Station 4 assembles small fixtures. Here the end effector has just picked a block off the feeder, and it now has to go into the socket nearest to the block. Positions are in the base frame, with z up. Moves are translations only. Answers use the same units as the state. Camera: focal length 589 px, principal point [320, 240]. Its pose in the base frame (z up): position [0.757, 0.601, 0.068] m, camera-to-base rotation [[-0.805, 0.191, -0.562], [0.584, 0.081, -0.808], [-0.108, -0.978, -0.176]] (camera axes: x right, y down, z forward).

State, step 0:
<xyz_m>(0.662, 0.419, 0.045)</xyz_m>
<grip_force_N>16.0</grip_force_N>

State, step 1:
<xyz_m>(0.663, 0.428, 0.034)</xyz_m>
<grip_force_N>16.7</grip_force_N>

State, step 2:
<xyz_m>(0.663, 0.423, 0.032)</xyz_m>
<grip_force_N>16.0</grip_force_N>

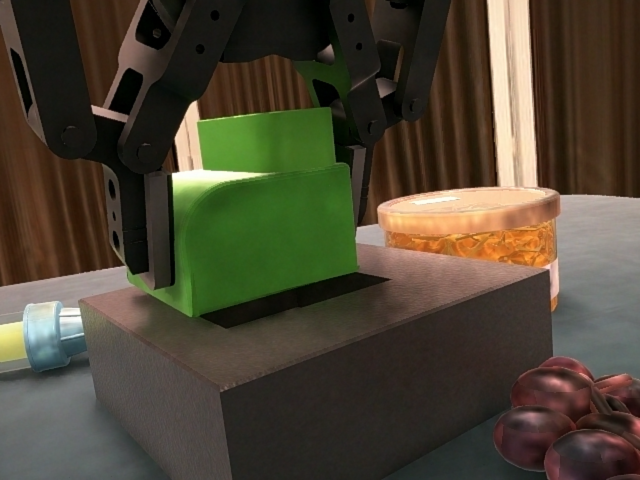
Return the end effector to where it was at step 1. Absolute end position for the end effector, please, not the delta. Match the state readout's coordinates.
(0.663, 0.428, 0.034)
